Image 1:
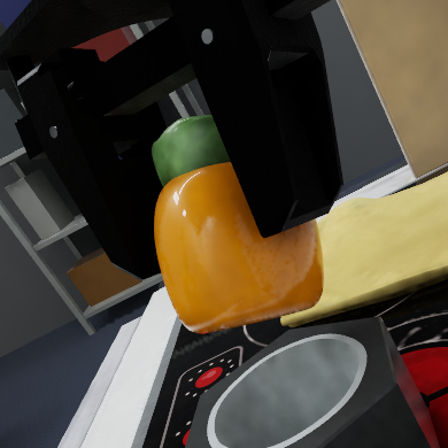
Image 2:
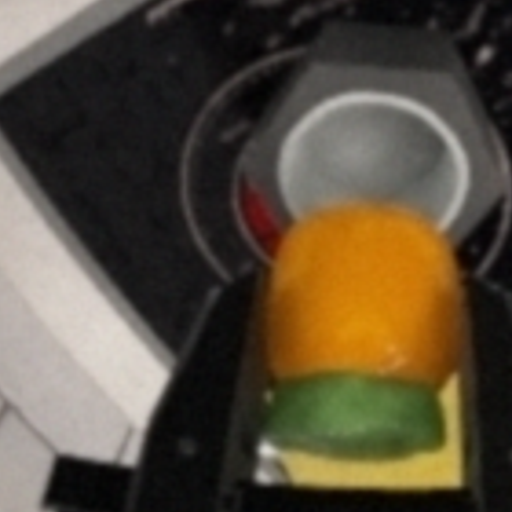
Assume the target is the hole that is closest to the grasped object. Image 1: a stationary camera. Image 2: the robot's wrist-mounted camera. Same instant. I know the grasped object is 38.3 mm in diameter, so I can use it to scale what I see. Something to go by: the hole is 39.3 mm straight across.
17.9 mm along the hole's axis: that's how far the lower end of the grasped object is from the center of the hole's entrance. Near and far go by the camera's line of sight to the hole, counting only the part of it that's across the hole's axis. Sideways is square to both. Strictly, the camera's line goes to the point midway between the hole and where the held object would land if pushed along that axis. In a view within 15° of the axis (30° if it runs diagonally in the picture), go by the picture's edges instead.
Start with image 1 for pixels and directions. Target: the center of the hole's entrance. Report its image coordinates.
(284,389)
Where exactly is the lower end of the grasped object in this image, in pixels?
(254,323)
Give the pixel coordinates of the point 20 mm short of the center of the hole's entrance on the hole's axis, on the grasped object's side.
(244,324)
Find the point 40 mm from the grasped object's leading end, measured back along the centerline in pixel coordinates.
(223,159)
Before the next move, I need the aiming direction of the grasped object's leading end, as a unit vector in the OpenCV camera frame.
[0.19, 0.98, -0.07]
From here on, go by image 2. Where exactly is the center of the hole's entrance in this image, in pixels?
(372,179)
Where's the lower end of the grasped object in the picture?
(369,232)
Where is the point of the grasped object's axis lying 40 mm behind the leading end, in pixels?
(357,418)
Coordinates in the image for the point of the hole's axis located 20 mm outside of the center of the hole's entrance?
(368,225)
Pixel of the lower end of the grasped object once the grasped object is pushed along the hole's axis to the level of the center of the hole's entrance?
(373,190)
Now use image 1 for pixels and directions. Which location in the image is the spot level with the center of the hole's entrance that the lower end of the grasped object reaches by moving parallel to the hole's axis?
(289,381)
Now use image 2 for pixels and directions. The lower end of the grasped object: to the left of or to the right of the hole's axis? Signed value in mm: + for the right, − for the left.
+0.4
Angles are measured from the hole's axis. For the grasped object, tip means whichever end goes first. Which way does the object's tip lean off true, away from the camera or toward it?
Toward
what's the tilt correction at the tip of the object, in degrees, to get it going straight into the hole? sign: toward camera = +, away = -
-30°
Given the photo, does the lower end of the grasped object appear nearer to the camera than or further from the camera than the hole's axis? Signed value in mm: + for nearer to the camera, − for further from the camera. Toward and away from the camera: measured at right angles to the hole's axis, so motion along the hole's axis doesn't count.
-2.9
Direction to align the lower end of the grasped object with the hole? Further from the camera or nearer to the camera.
nearer
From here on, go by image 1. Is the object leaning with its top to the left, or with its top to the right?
Top to the right
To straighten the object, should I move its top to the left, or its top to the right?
Top to the left
